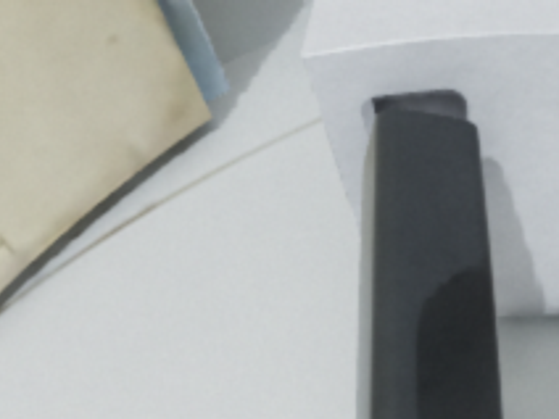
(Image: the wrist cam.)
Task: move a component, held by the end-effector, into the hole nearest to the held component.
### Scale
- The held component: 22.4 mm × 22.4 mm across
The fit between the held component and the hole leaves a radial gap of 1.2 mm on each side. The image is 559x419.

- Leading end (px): (419, 147)
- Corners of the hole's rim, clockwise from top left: (357, 98), (464, 87), (473, 164), (376, 173)
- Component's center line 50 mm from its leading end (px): (424, 323)
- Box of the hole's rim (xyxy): [357, 87, 473, 173]
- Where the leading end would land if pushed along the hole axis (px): (418, 111)
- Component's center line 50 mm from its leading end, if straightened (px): (419, 311)
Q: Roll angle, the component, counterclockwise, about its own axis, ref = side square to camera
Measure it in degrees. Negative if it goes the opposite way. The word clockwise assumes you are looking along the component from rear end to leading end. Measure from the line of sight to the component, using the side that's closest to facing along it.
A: -14.7
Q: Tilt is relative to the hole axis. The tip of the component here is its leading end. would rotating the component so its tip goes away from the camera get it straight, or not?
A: yes
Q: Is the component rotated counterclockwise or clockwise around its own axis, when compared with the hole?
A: Clockwise
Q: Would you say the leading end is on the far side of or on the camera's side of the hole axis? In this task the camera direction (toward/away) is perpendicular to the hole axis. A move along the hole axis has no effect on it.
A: Camera's side
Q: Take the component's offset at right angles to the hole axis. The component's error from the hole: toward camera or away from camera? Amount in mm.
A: Toward camera, 6.4 mm.
